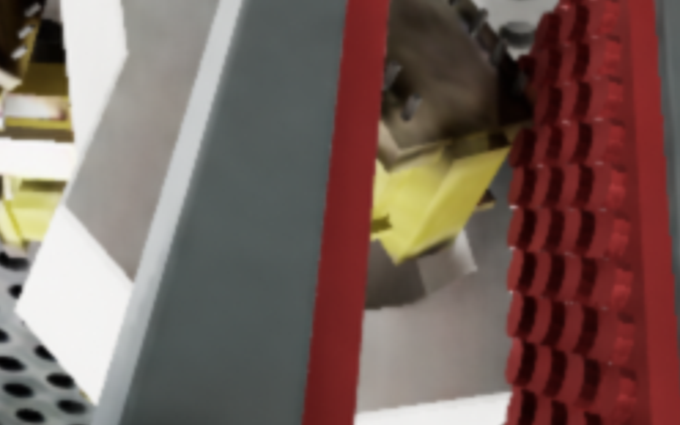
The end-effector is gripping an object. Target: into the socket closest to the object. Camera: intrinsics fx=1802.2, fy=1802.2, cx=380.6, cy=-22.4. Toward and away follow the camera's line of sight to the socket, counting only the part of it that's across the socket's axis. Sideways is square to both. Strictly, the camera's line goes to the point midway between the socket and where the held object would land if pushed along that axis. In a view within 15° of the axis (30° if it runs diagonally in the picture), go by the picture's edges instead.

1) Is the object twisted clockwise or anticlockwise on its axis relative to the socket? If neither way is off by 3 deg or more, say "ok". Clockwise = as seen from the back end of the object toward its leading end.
Anticlockwise
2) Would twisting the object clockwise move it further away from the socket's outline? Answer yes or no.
No
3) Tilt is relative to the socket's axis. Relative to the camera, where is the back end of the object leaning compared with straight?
Away from the camera
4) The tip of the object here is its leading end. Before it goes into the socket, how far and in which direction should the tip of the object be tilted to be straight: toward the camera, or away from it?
8° away from the camera
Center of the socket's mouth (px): (334, 182)
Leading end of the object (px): (370, 171)
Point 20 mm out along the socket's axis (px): (418, 53)
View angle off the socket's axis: 35 deg
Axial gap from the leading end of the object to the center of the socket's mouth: 3.7 mm
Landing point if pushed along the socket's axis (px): (355, 193)
